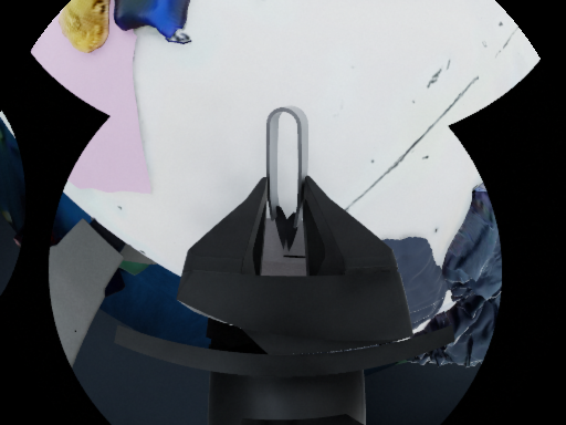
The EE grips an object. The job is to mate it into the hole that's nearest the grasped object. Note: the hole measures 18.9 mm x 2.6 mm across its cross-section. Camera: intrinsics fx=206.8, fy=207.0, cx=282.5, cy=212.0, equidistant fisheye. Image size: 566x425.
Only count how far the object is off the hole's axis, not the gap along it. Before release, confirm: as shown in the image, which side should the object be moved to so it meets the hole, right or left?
Right

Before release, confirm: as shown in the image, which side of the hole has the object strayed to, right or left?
Left

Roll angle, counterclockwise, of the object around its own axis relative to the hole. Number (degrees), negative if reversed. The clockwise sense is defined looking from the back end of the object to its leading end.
-27

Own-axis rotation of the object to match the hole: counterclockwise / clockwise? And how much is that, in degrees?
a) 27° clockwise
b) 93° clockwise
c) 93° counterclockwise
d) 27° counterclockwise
d

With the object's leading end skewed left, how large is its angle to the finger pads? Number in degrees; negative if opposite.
-2

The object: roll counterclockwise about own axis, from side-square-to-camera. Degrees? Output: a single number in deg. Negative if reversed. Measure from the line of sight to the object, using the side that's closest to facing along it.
-31

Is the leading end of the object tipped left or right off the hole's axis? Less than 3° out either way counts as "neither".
neither

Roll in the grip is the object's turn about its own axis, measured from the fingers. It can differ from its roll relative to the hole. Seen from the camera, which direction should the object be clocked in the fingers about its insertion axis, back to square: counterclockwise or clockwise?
counterclockwise

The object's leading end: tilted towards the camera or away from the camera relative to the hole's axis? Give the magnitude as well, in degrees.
3° away

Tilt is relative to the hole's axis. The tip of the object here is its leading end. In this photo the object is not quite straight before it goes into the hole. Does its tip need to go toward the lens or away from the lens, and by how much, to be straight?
Toward the lens, 3°
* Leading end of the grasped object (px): [286, 251]
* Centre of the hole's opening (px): [295, 256]
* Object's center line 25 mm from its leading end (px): [286, 227]
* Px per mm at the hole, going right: 1.2
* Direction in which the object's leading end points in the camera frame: [0.00, 0.80, 0.59]
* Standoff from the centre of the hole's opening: 6 mm
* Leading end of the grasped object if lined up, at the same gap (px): [295, 251]
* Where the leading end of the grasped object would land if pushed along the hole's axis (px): [285, 256]
